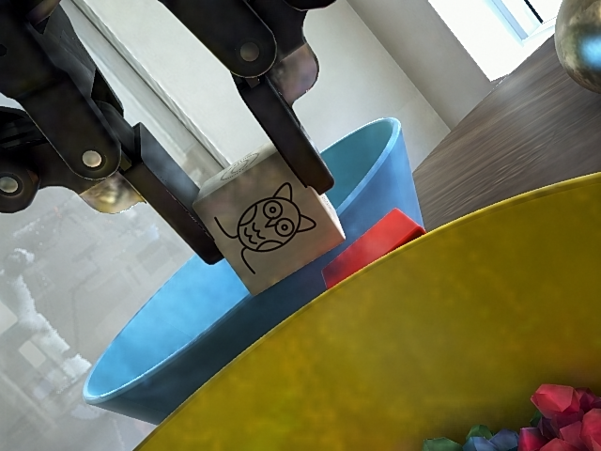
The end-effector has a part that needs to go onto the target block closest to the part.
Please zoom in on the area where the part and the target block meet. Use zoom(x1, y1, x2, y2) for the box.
zoom(190, 100, 530, 440)
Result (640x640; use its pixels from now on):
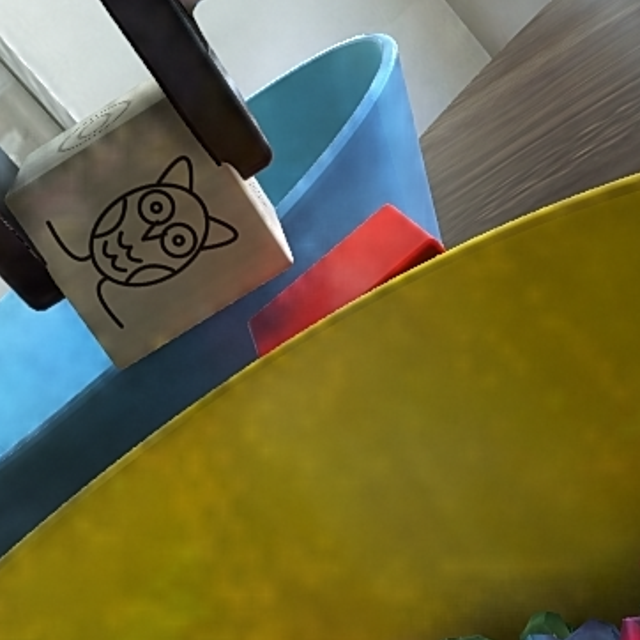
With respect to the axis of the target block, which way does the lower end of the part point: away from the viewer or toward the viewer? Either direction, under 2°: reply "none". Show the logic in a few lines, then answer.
If it were straight, the part would be seen about 78° from end-on
It's seen about 73° from end-on
Its tail end leans 78 - 73 = 5° toward the viewer, so its lower end points away from the viewer
Answer: Away
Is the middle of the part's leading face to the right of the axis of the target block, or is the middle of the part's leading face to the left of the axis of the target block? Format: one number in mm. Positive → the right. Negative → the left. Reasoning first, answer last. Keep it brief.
Lower end at (203,286), target block at (330,282)
Gap along the axis ≈ 8.4 mm
Pushed straight on, it lands at (239,326)
Its miss has a component of 96.7 px to the left
Scale that way ≈ 6.79 px/mm
Offset = 96.7 / 6.79 = 14.2 mm
Answer: -14.2
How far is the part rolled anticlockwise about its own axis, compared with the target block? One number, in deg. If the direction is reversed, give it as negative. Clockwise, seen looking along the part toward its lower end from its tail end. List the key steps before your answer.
Across its lower end, its midline runs from (122,336) to (285,235)
Matched to the target block, that would run from (122,338) to (285,234)
So it's rolled about 4° clockwise
Answer: -4
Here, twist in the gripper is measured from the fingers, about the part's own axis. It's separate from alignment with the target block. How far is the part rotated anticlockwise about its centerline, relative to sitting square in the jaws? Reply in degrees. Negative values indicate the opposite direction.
2
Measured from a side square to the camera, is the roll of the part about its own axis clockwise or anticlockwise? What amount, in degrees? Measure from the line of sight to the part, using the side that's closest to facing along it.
8° clockwise
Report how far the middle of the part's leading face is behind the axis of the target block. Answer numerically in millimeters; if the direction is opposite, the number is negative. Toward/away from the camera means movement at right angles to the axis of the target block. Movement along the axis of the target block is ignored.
15.8
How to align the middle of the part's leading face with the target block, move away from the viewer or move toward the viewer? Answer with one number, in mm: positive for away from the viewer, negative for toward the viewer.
-15.8
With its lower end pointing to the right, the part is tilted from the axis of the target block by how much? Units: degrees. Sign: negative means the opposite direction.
-8
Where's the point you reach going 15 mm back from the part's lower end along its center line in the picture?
(149,207)
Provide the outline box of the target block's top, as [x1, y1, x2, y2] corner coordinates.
[244, 199, 434, 380]
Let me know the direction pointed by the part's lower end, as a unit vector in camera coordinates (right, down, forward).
[0.54, 0.80, 0.26]
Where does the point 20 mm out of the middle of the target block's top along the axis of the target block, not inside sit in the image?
(237,177)
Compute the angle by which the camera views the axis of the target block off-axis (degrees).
74
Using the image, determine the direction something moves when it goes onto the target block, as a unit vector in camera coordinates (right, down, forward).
[0.66, 0.73, 0.18]
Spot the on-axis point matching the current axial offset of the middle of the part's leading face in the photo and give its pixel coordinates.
(291,239)
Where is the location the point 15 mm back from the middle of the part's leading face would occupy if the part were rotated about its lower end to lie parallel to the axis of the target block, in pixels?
(137,214)
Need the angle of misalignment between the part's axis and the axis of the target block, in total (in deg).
9
